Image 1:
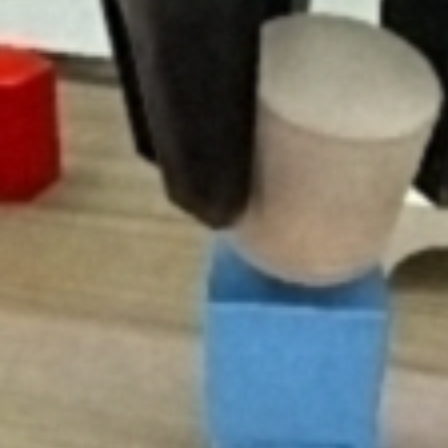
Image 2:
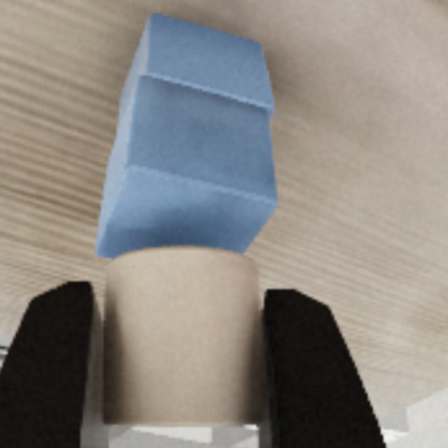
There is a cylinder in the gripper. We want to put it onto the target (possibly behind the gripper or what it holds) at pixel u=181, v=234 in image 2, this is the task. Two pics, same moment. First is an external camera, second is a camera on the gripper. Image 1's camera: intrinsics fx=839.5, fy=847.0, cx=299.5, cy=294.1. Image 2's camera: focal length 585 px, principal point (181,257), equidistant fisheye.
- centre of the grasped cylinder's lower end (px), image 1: (303,220)
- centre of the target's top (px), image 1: (298,261)
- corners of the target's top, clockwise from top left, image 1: (217,217), (378,228), (393,312), (202,300)
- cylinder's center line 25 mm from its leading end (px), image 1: (336,95)
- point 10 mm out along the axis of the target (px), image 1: (303,207)
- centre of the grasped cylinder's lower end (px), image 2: (182,267)
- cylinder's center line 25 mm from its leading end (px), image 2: (182,401)
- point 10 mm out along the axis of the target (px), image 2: (180,277)
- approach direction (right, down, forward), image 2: [0.01, -0.82, 0.57]
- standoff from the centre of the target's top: 8 mm
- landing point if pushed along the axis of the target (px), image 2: (182,234)
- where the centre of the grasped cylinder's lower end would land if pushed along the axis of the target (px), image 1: (300,261)
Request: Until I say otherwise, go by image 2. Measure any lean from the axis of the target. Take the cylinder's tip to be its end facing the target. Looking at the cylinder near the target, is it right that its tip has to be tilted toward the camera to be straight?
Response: No
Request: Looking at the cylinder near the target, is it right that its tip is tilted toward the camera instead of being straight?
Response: Yes
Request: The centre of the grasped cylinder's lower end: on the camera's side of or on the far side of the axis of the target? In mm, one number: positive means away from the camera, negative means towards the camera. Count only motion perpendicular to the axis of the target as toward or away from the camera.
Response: 0
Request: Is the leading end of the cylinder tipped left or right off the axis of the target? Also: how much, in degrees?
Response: left, 1°
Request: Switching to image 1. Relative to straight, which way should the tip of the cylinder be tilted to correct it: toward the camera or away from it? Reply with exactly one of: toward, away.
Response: toward
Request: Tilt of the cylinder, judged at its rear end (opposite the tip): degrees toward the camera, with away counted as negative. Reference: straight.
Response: 17°
